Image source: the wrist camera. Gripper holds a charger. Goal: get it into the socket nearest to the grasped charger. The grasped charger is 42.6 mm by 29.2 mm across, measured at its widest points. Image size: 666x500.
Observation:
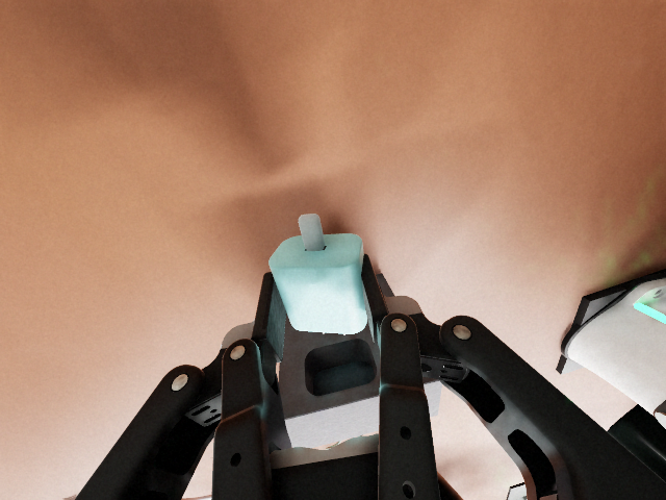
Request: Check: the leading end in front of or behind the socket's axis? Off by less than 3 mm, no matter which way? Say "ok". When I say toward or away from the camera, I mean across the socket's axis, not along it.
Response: ok
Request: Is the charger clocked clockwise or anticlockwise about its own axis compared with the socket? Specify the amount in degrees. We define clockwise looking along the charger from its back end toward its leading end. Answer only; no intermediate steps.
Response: clockwise, 21°
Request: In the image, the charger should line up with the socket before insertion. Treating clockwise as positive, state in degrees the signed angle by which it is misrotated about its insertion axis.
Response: +21°
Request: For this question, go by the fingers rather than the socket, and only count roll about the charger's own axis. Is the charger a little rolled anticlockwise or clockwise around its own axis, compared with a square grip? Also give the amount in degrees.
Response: clockwise, 16°
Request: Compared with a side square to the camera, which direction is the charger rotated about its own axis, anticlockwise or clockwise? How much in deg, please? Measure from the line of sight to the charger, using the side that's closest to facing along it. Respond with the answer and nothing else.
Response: clockwise, 22°
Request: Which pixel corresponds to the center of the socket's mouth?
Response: (339, 364)
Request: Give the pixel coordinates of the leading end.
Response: (334, 330)
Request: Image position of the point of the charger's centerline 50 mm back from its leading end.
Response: (318, 261)
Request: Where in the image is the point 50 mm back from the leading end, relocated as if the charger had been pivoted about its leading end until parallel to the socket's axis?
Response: (317, 262)
